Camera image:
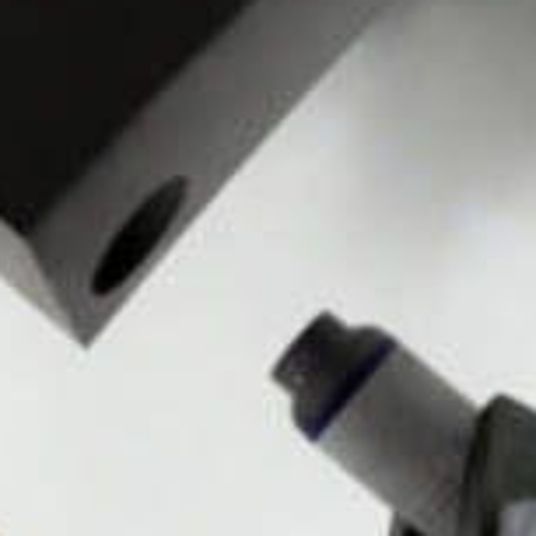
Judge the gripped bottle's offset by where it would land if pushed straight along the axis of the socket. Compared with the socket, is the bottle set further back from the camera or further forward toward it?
Further back
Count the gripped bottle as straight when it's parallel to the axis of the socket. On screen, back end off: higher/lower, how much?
Lower, 4°
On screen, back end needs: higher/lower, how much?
Higher, 4°
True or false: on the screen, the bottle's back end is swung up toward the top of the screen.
False
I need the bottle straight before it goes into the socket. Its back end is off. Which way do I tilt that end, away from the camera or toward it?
Away from the camera.
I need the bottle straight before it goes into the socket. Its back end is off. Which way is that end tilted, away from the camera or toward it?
Toward the camera.
